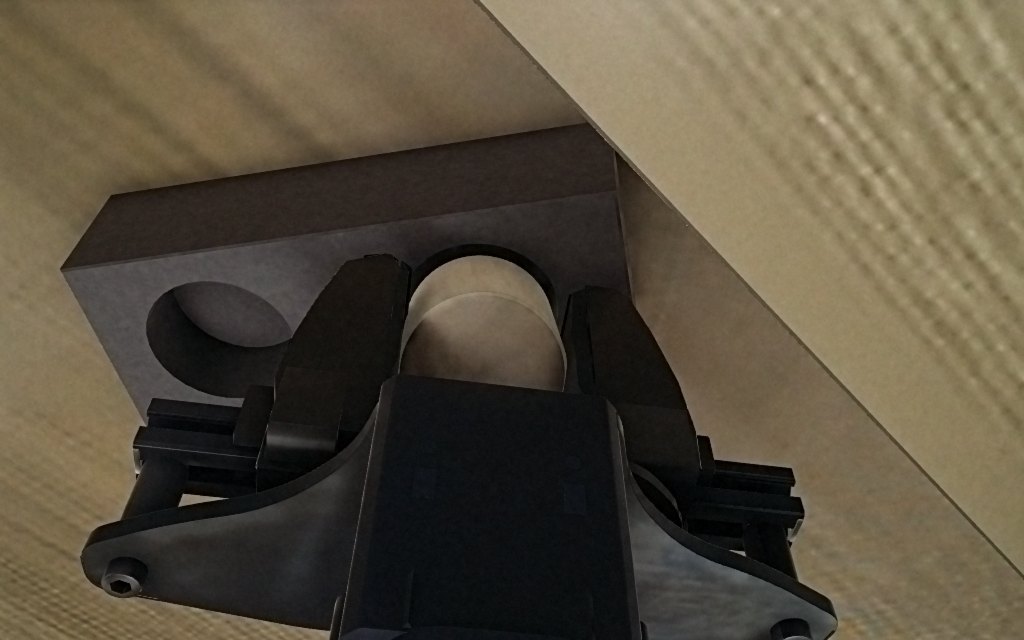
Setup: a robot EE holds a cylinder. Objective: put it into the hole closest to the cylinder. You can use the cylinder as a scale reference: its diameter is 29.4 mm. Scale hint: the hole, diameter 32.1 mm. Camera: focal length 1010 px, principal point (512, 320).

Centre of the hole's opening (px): (480, 309)
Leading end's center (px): (479, 327)
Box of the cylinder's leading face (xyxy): [405, 255, 552, 396]
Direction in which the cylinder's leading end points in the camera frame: [-0.05, -0.27, 0.96]
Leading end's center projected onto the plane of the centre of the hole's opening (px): (482, 302)
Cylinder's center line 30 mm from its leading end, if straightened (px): (468, 432)
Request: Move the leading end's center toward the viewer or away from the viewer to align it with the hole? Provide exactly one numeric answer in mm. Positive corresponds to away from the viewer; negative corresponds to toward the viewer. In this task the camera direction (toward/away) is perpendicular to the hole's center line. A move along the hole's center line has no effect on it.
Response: 1.7
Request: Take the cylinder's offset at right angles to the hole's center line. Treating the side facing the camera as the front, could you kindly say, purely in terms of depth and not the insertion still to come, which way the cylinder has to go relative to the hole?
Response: Toward the back
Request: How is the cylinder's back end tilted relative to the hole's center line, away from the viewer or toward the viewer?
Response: Toward
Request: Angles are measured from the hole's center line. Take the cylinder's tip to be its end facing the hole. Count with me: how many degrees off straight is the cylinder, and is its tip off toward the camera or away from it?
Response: 22.4 degrees, away from the camera.
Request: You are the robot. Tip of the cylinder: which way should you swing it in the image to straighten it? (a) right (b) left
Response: a
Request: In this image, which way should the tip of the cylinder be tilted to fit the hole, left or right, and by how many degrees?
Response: Right, 2.5 degrees
